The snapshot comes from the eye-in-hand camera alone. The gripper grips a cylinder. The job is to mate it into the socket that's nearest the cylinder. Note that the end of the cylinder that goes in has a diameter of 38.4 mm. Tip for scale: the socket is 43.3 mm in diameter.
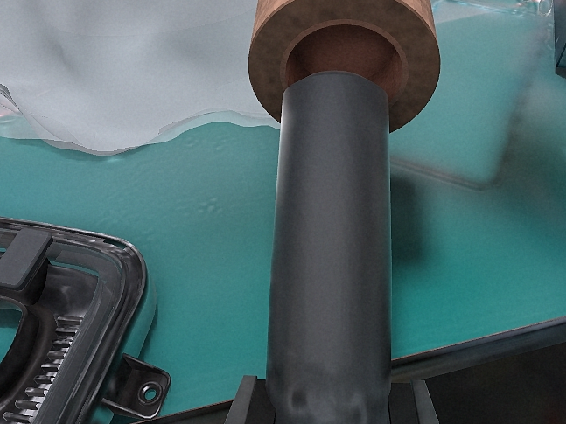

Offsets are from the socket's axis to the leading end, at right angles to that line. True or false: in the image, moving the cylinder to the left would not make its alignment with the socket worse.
False
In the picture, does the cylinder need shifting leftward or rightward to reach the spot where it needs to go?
It needs shifting rightward.
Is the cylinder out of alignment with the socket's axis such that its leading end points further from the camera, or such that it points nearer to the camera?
nearer
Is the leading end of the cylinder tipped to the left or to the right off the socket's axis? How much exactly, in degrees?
1° right
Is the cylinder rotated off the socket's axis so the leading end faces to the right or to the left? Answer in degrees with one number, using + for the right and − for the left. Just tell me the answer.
1
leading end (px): (336, 88)
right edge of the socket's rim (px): (402, 76)
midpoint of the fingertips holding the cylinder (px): (333, 407)
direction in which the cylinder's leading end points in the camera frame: [0.03, -0.97, 0.24]
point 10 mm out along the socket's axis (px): (344, 94)
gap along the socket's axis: 7 mm
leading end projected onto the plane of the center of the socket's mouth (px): (336, 75)
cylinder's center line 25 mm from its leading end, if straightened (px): (335, 137)
